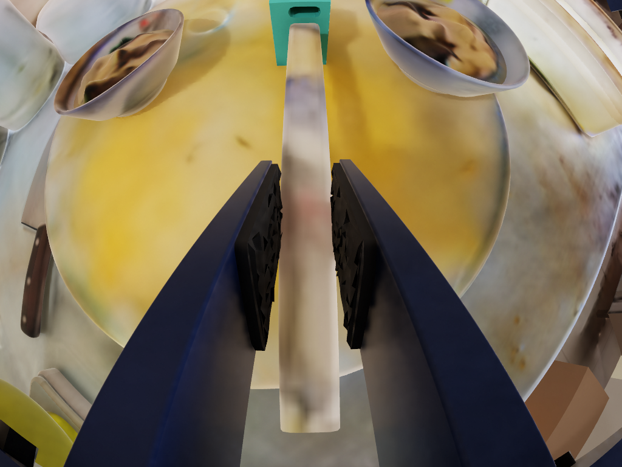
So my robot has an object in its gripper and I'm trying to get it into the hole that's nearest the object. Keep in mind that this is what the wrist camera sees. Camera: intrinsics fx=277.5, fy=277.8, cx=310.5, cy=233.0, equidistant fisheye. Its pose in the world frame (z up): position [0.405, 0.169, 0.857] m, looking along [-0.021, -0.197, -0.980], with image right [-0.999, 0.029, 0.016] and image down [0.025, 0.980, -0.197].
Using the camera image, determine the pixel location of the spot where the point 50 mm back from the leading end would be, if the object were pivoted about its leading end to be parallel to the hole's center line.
[306, 84]

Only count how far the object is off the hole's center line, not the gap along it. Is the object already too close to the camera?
No

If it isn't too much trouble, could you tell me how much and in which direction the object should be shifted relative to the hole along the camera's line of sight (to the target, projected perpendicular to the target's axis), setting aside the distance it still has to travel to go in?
2.8 mm toward the camera

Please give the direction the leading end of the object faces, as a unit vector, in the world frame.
[-0.01, -0.99, -0.14]

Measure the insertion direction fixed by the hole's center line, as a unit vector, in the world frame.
[0.00, -1.00, 0.00]

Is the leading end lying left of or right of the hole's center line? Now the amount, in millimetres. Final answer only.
left, 0.3 mm

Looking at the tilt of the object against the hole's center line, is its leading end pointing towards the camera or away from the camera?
away

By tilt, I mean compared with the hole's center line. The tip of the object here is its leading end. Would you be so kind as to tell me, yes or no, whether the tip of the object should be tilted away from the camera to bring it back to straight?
No

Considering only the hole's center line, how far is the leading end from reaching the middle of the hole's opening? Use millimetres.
14.6 mm

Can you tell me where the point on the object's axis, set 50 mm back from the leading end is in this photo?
[304, 73]

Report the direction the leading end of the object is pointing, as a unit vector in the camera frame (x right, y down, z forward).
[-0.02, -0.94, 0.34]

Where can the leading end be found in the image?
[304, 27]

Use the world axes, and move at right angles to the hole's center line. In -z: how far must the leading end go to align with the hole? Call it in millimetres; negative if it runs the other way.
-2.8

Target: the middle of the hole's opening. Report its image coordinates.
[304, 12]

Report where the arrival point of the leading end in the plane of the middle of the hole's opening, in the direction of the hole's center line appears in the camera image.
[304, 15]

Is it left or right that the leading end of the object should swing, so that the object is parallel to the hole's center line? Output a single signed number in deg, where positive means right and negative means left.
-1
